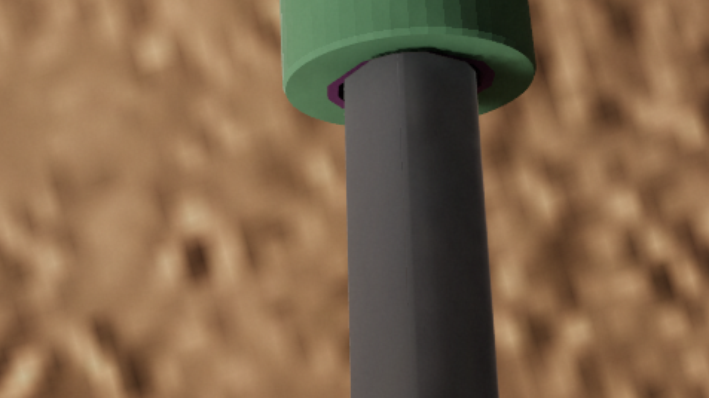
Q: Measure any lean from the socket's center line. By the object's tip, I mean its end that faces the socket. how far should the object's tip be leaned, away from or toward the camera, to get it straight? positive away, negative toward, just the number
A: -2.7°

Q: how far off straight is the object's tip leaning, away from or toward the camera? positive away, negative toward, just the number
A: +2.7°

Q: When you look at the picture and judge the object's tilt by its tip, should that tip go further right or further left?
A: The tip should go further left.

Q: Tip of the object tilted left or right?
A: Right

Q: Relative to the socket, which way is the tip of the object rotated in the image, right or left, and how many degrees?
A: Right, 1.7 degrees

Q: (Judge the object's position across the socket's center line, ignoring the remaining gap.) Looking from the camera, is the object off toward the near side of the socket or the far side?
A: Near side

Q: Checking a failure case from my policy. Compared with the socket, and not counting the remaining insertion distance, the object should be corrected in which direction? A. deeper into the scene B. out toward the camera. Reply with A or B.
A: A

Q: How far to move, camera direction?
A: 3 mm away from the camera.
